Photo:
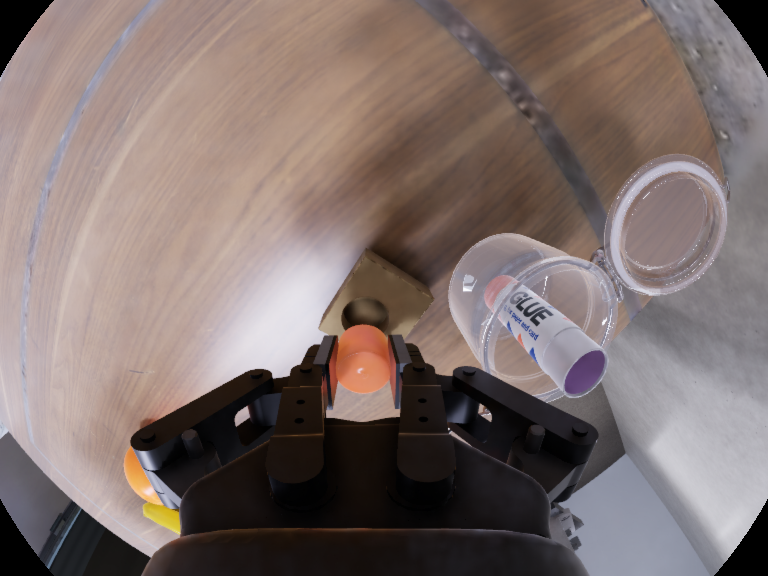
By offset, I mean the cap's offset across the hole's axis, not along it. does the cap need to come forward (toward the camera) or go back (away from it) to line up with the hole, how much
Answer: forward, 8.0 mm
